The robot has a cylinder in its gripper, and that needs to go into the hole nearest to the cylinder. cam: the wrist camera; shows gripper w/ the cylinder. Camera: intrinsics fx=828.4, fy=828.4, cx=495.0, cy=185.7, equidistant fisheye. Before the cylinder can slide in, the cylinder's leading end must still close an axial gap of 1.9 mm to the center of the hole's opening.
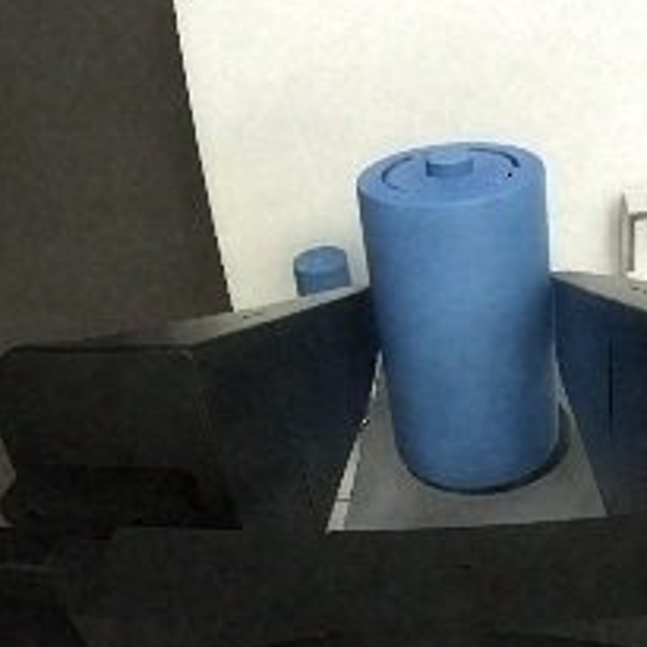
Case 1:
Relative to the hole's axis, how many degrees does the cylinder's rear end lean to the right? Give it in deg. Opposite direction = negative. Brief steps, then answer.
Leading end at (477, 438)
50 mm back along its center line: (454, 211)
If it were straight, that would be at (447, 217)
The difference has a component of 7.2 px to the right
At about 5.69 px/mm, that's 7.2 / 5.69 = 1.3 mm
Its rear end leans asin(1.3 / 50) = 1° that way, so its leading end points to the left
Final answer: 1
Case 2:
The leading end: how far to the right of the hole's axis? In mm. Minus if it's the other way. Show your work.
Leading end at (477, 438), hole at (485, 434)
Gap along the axis ≈ 1.9 mm
Pushed straight in, it lands at (478, 445)
Its miss has a component of 8.2 px to the left
Scale that way ≈ 4.84 px/mm
Offset = 8.2 / 4.84 = 1.7 mm
Final answer: -1.7
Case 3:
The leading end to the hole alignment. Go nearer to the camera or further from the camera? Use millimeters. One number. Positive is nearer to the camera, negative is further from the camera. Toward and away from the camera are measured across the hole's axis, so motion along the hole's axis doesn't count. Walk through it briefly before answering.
Leading end at (477, 438), hole at (485, 434)
Gap along the axis ≈ 1.9 mm
Pushed straight in, it lands at (478, 445)
Its miss has a component of 10.5 px nearer to the camera
Scale that way ≈ 3.05 px/mm
Offset = 10.5 / 3.05 = 3.4 mm
Final answer: -3.4
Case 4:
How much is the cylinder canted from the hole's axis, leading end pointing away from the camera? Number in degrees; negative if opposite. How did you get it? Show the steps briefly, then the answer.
If it were straight, the cylinder would be seen about 50° from end-on
It's seen about 53° from end-on
Its rear end leans 53 - 50 = 3° further from the camera, so its leading end points nearer to the camera
Final answer: -3
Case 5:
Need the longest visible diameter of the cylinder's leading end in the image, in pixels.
163
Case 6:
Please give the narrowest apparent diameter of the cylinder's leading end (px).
97
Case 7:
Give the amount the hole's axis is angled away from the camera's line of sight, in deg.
51
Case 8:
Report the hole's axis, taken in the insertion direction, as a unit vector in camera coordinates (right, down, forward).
[0.09, 0.92, 0.38]
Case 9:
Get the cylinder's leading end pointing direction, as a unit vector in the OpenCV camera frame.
[0.07, 0.94, 0.34]
